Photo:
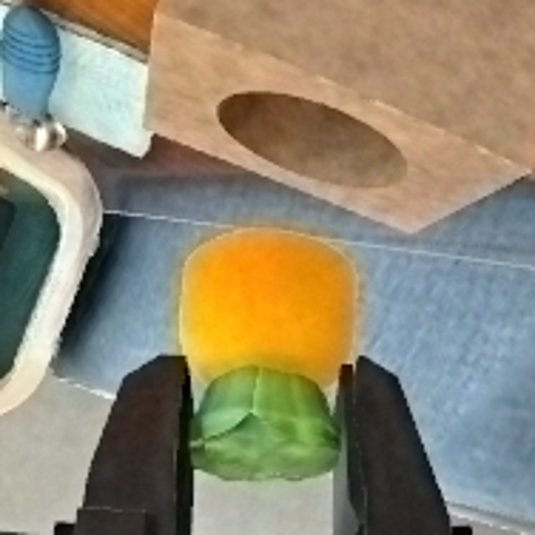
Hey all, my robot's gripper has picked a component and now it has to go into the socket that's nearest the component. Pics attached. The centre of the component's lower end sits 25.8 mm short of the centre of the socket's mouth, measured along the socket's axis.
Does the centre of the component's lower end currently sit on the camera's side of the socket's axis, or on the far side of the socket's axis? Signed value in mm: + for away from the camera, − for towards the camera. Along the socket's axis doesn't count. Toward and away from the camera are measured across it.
13
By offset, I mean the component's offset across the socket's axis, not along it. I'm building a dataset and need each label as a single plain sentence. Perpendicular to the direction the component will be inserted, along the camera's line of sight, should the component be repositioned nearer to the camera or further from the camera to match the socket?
It should be repositioned nearer to the camera.
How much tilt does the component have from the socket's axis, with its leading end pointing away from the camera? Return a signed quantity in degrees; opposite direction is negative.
19
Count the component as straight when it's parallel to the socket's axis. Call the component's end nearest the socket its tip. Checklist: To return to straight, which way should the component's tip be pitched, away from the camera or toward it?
The tip should be pitched 19° toward the camera.
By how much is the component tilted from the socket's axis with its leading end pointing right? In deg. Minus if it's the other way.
-14
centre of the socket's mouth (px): (311, 144)
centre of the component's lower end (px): (270, 272)
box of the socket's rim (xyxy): [217, 91, 407, 188]
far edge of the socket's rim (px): (300, 175)
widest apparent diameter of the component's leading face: 170 px
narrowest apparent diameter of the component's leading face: 84 px
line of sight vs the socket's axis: 68 deg
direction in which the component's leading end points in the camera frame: [0.05, -0.87, 0.50]
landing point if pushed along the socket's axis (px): (308, 165)
